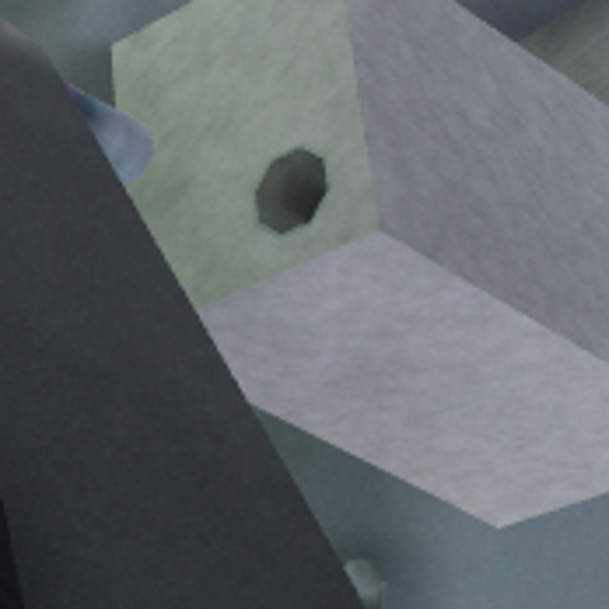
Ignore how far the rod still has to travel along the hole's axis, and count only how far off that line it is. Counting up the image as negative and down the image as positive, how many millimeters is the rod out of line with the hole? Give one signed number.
+3.2 mm
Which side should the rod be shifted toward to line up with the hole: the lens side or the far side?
the lens side
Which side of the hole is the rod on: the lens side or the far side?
the far side
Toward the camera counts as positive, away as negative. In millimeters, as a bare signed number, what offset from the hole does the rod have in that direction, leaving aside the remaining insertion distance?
-1.9
